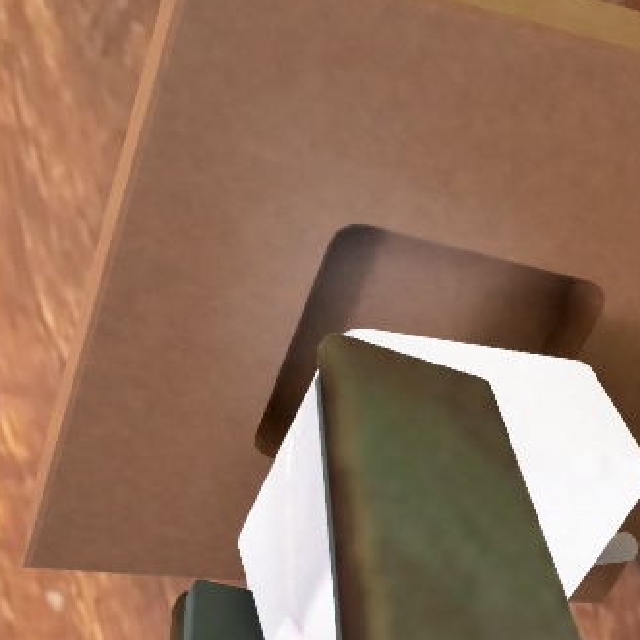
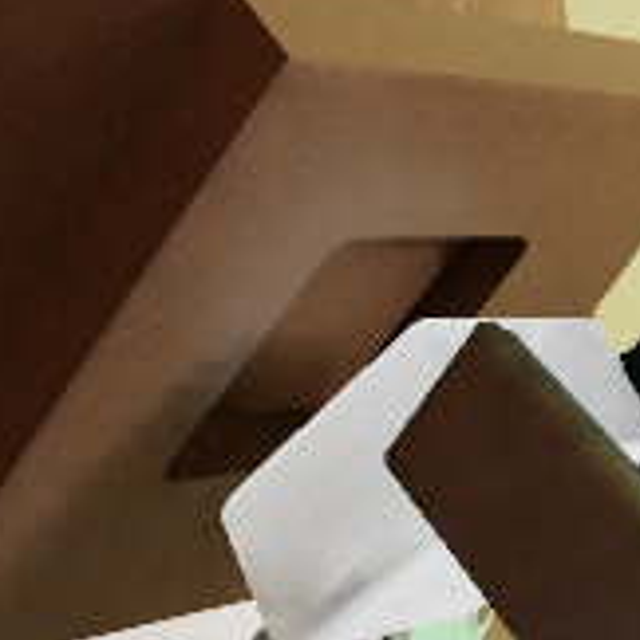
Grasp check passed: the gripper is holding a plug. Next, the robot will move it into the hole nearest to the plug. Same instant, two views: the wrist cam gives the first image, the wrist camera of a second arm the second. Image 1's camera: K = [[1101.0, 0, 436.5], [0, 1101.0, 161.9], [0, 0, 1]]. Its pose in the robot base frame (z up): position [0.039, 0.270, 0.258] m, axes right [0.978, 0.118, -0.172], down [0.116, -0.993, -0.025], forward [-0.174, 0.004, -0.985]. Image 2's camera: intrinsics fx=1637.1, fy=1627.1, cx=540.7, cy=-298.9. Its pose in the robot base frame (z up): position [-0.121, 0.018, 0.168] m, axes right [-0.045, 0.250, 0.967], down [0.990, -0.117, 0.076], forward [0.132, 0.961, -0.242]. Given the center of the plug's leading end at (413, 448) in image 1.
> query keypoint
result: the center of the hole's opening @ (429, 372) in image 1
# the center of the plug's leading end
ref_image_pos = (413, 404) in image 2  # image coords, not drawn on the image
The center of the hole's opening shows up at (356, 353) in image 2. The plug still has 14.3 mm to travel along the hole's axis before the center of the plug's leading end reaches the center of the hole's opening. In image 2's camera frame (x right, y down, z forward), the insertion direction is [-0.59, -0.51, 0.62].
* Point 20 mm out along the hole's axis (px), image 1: (456, 469)
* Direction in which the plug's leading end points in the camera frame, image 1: [-0.32, -0.57, 0.75]
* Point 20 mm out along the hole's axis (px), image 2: (429, 458)
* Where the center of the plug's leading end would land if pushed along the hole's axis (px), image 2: (362, 331)
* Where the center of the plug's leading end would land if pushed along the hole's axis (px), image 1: (396, 379)
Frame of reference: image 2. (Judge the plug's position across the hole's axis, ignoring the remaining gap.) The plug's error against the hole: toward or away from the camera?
Toward
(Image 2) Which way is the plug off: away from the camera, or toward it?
toward
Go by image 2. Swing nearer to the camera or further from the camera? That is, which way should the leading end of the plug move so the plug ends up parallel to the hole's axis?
Further
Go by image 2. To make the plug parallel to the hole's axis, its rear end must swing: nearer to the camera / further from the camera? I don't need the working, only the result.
Nearer
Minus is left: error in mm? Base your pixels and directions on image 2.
2.5 mm
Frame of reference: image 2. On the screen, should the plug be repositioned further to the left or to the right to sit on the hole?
It should be repositioned further to the left.
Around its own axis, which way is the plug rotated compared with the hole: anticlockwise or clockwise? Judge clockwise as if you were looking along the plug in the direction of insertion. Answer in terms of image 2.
Clockwise
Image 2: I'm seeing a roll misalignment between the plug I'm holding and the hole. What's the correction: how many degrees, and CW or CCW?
2.7° CCW
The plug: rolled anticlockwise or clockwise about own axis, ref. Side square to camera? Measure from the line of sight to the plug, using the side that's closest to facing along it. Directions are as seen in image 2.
Anticlockwise
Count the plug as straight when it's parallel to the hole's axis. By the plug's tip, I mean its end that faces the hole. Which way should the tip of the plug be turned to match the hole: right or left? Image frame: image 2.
Left
